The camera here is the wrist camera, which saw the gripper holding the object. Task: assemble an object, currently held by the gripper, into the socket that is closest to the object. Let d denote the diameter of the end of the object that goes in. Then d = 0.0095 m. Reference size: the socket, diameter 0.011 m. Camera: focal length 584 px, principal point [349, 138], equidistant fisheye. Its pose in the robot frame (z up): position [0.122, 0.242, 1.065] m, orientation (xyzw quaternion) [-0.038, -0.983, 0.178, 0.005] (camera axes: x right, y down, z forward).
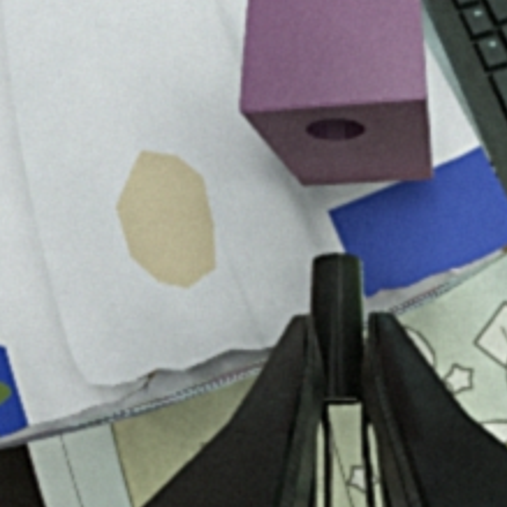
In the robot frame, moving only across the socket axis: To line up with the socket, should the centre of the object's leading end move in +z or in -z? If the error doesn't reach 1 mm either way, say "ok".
+z
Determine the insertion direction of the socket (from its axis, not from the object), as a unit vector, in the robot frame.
[-0.06, -1.00, 0.00]
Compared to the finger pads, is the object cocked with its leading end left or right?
right
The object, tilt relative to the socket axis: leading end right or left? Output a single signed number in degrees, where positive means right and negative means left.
0.3
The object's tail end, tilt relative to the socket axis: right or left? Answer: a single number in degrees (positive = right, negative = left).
-0.3
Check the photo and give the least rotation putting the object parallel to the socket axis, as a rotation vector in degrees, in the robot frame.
[-12, 1, 0]
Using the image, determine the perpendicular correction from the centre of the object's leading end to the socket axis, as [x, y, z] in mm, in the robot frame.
[-0.1, 0.0, 4.2]
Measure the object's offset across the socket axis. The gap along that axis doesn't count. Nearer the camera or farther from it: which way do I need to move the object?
Nearer the camera.
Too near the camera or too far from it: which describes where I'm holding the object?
Too far from it.
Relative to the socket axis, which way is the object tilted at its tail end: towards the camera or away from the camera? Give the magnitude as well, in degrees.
11.9° towards
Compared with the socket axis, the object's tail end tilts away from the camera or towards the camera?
towards
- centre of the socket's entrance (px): [335, 130]
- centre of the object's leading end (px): [336, 261]
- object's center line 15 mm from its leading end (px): [336, 342]
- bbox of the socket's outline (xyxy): [305, 118, 365, 140]
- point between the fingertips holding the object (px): [338, 345]
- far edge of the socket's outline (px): [335, 140]
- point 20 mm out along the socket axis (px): [336, 237]
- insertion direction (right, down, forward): [-0.01, -0.94, 0.35]
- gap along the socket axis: 23.6 mm
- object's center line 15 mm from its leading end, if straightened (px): [337, 344]
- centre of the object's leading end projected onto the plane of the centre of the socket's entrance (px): [335, 138]
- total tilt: 11.9°
